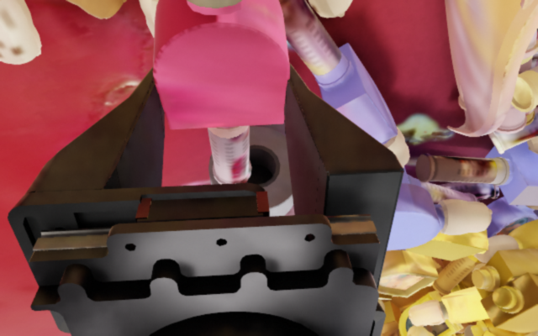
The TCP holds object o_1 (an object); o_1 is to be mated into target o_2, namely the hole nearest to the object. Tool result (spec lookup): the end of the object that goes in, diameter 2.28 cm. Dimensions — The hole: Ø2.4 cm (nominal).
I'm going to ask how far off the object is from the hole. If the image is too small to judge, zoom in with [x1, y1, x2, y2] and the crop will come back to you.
[170, 70, 310, 210]
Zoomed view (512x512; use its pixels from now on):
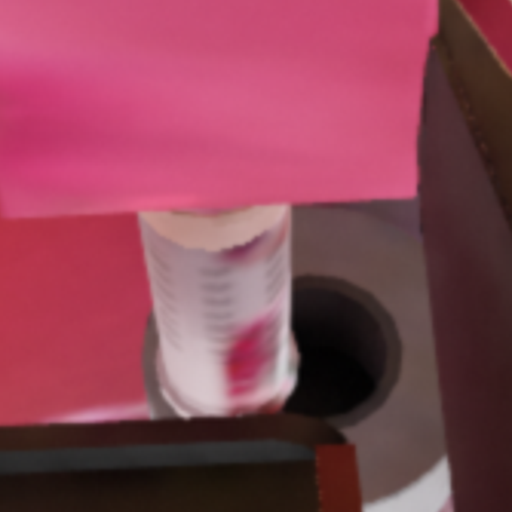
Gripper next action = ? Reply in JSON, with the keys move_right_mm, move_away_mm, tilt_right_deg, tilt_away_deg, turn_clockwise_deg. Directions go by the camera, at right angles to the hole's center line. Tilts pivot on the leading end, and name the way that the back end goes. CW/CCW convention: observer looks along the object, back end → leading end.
{"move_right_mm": 14.4, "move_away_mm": 3.2, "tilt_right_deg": 0, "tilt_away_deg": 0, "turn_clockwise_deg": 0}
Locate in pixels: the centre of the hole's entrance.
x=314, y=352
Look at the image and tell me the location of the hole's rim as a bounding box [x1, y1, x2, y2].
[242, 288, 386, 418]
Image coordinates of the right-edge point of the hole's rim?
x=387, y=351
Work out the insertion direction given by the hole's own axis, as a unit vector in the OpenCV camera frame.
[-0.05, 0.43, 0.90]
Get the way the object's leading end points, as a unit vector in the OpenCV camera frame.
[-0.04, 0.43, 0.90]
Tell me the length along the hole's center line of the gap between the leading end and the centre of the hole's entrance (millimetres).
1
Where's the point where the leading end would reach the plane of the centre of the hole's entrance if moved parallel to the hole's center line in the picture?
x=228, y=370
